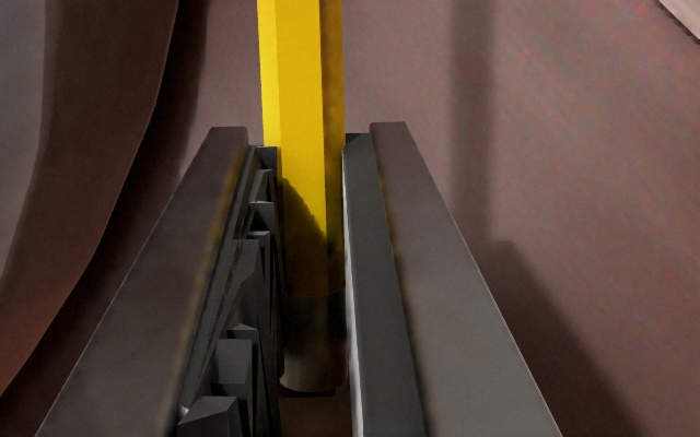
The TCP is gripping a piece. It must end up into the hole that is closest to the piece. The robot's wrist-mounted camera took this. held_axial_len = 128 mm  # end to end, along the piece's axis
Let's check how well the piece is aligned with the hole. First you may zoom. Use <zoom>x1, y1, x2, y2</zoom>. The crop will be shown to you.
<zoom>180, 7, 610, 437</zoom>
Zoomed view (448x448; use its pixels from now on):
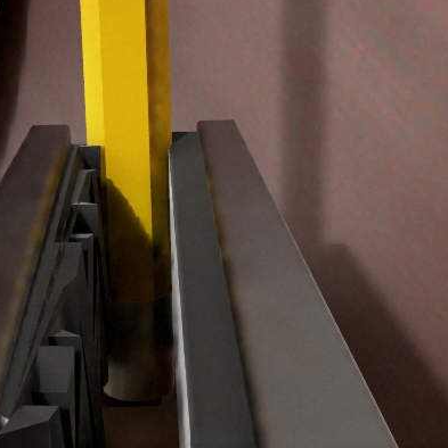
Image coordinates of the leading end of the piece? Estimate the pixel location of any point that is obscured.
(138, 386)
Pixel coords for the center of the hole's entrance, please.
(135, 387)
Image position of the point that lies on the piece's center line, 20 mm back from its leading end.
(131, 191)
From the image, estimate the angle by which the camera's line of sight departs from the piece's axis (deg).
67
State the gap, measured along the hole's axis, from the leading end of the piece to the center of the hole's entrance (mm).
2.0
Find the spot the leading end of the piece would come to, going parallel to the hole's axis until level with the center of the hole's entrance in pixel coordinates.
(139, 404)
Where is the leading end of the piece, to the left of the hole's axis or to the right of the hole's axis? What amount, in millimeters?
0.4 mm right
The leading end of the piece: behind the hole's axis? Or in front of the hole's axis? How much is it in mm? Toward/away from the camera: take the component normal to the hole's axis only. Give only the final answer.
4.2 mm in front
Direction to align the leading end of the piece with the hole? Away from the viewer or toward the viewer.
away
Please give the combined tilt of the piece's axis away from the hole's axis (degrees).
1
